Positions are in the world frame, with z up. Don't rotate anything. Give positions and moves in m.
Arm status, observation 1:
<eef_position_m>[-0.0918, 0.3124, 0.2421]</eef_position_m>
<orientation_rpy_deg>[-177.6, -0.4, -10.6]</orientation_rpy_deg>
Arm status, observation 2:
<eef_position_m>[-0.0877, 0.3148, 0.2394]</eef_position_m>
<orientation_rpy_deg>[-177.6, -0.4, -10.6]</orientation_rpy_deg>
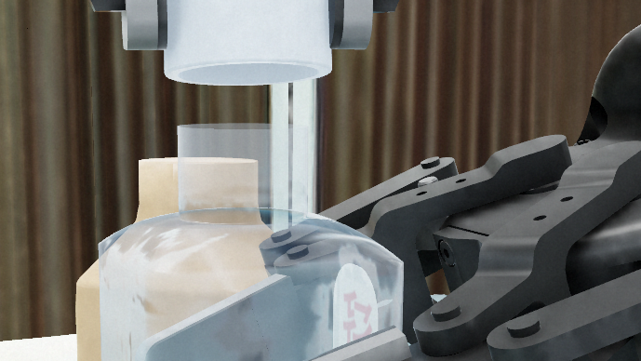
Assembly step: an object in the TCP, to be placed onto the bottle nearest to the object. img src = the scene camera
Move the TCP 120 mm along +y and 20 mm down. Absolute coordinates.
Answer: [-0.0877, 0.4348, 0.2194]

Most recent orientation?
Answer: [-177.6, -0.4, -10.6]

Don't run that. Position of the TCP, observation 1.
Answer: [-0.0918, 0.3124, 0.2421]
